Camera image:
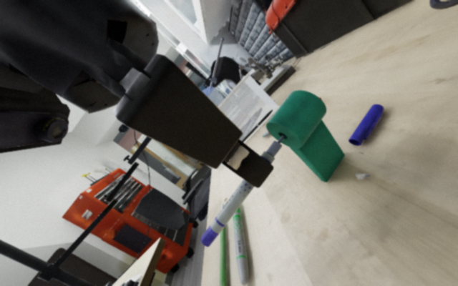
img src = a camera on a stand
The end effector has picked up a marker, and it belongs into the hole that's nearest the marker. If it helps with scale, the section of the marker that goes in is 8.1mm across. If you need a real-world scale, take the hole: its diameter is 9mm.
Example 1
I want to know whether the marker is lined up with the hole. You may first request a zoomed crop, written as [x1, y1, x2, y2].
[230, 90, 330, 190]
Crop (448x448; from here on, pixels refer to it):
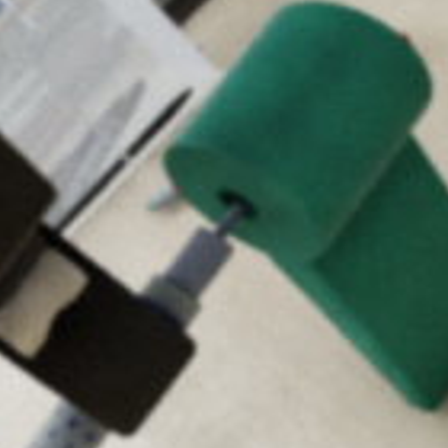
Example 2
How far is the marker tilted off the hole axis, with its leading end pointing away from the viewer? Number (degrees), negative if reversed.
-8
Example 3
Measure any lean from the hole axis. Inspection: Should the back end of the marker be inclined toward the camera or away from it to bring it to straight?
The back end should be inclined 8° toward the camera.
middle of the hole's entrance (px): (238, 205)
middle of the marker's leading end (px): (242, 204)
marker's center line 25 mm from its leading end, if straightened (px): (165, 305)
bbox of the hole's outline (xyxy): [218, 190, 258, 219]
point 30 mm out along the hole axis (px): (146, 326)
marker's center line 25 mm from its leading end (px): (165, 308)
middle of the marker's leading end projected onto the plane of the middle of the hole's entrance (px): (242, 204)
